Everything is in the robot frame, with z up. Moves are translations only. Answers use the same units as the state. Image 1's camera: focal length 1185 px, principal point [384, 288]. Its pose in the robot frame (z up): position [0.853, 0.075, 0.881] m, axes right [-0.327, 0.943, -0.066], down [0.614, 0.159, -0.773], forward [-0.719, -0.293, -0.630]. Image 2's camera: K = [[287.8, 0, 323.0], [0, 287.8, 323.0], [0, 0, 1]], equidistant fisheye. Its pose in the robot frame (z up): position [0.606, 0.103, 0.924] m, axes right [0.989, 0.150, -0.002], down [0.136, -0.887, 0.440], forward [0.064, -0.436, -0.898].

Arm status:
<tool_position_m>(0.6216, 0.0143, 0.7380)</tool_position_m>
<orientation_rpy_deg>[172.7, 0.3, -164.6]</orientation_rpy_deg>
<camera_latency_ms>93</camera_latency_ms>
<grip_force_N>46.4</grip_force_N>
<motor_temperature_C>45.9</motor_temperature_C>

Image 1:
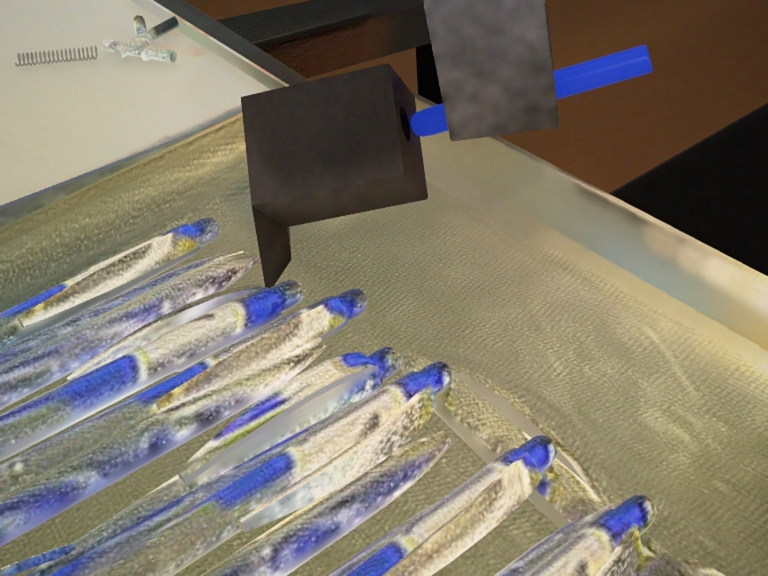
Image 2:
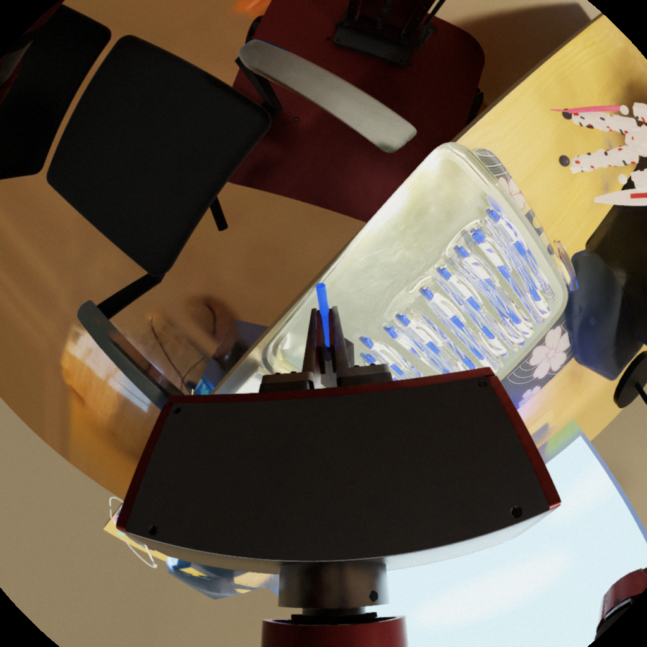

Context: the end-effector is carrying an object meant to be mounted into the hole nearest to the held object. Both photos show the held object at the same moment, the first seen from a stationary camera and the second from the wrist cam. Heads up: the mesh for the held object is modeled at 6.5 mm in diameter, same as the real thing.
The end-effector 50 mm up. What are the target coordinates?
(0.6216, 0.0143, 0.7880)
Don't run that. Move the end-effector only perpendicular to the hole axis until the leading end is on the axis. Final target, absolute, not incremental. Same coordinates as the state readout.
(0.6238, 0.0143, 0.7404)
